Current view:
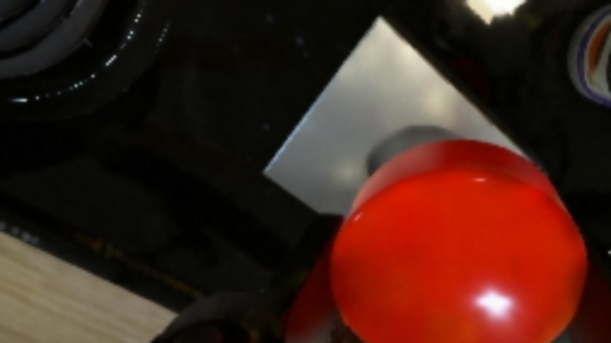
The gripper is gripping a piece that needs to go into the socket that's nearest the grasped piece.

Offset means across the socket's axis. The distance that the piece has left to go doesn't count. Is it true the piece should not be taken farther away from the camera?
No
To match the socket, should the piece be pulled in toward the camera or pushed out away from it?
Pushed out
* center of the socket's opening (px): [423, 184]
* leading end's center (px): [456, 235]
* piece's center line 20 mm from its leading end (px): [457, 283]
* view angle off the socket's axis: 24°
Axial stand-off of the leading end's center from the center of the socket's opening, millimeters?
Can't tell exactly from this far: about 64 to 82 mm. A closer look would settle it.
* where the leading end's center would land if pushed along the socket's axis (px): [456, 153]
